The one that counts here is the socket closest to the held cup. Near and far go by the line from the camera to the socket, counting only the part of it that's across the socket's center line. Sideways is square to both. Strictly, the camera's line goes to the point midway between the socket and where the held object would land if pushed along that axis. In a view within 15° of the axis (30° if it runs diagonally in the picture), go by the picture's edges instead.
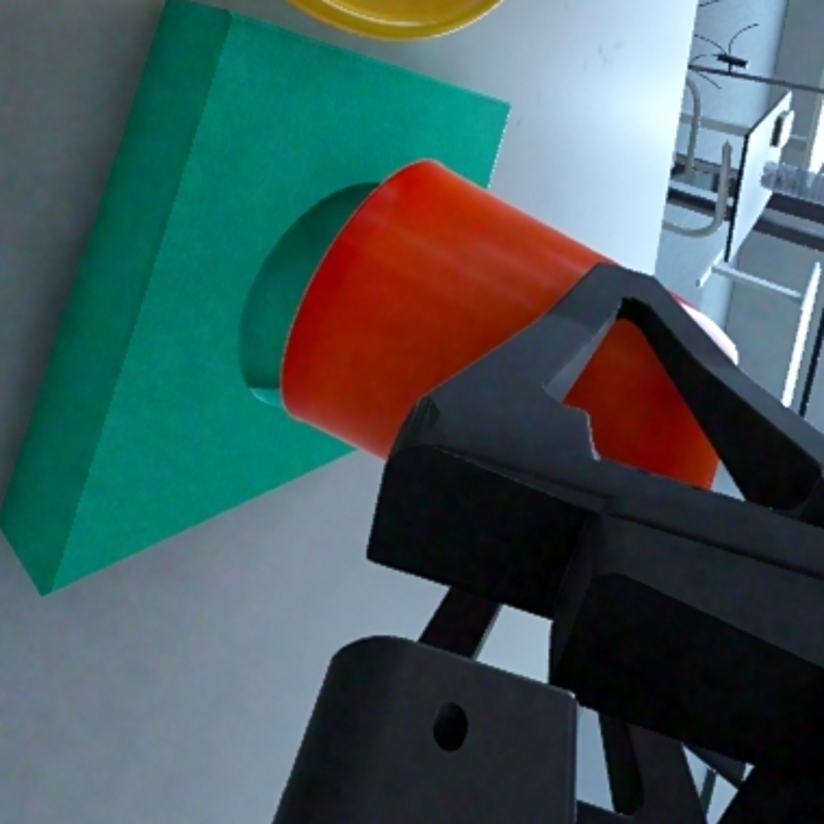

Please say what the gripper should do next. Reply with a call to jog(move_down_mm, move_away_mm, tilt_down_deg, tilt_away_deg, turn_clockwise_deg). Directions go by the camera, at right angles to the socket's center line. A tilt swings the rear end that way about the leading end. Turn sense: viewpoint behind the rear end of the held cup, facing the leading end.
jog(6.5, 22.5, 1, -15, 0)
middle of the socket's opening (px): (343, 291)
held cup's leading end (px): (377, 282)
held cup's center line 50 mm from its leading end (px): (549, 372)
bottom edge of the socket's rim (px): (275, 406)
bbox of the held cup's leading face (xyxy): [277, 158, 447, 417]
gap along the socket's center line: 27 mm
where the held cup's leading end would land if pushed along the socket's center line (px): (312, 247)
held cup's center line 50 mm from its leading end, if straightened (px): (536, 367)
